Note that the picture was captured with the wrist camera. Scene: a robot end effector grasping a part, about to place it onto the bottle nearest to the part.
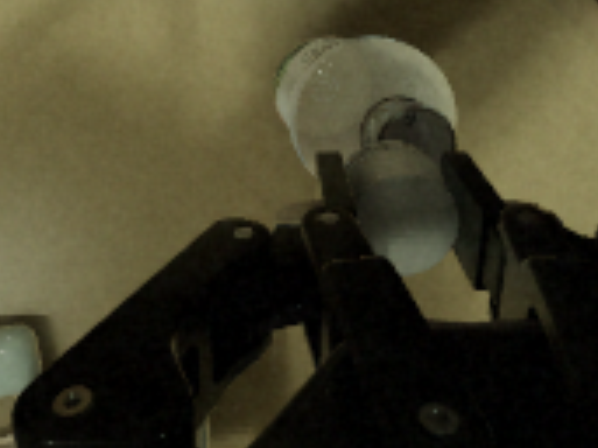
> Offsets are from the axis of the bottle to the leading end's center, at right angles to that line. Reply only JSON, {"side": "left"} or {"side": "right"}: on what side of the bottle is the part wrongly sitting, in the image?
{"side": "left"}
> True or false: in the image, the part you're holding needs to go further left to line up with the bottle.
False
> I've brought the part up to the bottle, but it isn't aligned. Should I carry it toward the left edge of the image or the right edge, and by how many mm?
The right edge, 10.0 mm
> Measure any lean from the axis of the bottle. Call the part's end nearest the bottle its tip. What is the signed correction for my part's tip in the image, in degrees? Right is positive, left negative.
-4°
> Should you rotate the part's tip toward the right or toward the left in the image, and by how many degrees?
Toward the left, 4°
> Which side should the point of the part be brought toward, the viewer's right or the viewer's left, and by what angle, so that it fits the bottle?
The viewer's left, 4°
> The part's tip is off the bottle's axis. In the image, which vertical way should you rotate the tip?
Down
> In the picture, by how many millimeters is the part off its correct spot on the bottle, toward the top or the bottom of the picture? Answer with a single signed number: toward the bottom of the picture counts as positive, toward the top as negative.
+12.6 mm
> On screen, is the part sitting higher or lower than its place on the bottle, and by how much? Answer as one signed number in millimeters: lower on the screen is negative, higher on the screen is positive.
-12.6 mm
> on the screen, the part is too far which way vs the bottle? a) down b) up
a
